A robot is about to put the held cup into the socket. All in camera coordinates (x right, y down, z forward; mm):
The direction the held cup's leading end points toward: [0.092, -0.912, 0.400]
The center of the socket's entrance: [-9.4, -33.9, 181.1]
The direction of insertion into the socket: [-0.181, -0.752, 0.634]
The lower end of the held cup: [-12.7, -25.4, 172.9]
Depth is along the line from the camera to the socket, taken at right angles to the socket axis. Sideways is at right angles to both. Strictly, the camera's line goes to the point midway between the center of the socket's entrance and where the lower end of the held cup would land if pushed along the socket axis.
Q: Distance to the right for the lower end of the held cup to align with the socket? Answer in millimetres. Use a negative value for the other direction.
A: 5.2
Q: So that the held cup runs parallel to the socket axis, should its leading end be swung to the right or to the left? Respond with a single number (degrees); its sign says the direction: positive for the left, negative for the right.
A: 17
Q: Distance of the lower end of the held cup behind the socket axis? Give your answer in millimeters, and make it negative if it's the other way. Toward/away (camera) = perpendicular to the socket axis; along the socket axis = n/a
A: -1.4
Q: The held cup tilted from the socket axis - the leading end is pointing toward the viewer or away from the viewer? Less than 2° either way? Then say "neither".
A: toward
